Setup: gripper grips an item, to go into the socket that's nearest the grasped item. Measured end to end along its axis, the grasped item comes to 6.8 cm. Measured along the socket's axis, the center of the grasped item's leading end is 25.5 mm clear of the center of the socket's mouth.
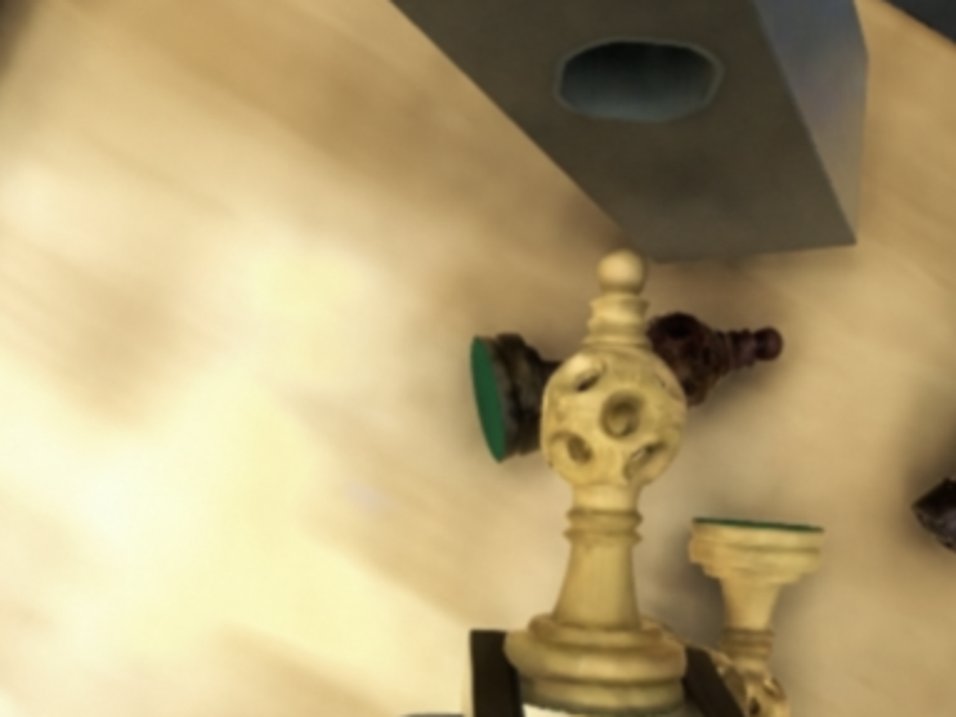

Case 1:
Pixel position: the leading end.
(624, 251)
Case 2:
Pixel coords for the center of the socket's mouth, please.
(635, 83)
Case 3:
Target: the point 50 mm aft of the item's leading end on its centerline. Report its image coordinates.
(602, 581)
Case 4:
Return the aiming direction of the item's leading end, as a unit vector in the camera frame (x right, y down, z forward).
[0.06, -1.00, -0.07]
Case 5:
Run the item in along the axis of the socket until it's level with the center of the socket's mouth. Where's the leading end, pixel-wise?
(635, 83)
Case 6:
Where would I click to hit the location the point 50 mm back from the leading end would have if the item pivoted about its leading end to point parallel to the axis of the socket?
(601, 582)
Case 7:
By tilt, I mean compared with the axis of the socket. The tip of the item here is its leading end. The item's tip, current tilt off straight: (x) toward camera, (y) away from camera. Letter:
x
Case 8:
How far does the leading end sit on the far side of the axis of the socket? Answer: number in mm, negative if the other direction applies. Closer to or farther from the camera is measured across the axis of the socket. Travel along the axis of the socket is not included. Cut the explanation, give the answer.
0.0
